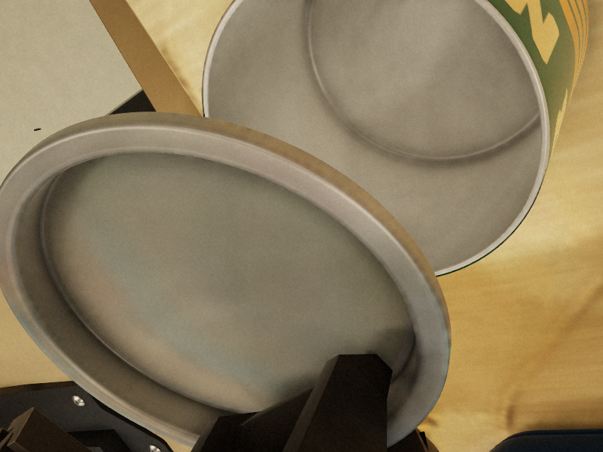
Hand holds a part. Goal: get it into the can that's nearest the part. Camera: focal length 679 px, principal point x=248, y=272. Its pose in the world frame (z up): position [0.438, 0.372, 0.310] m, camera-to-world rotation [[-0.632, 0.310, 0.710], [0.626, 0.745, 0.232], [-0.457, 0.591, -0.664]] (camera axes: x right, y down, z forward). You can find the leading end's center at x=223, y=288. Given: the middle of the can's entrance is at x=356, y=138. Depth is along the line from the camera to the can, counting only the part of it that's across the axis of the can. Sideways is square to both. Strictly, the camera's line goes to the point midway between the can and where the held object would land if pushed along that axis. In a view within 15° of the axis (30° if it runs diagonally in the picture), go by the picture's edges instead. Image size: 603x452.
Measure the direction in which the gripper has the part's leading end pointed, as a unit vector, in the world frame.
[0.09, -0.16, -0.98]
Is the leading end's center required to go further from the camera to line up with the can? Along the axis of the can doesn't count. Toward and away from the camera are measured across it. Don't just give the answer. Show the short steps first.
Leading end at x=223, y=288, can at x=356, y=138
Gap along the axis ≈ 39.9 mm
Pushed straight in, it lands at x=325, y=160
Its miss has a component of 36.4 px further from the camera
Scale that way ≈ 4.52 px/mm
Offset = 36.4 / 4.52 = 8.1 mm
So: no
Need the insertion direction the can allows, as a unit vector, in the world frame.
[0.00, 0.00, -1.00]
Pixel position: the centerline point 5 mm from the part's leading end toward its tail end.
x=212, y=312
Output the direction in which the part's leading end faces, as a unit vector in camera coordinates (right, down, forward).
[0.30, -0.67, 0.68]
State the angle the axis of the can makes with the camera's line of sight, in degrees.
34°
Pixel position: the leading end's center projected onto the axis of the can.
x=257, y=268
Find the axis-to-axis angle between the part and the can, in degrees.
10°
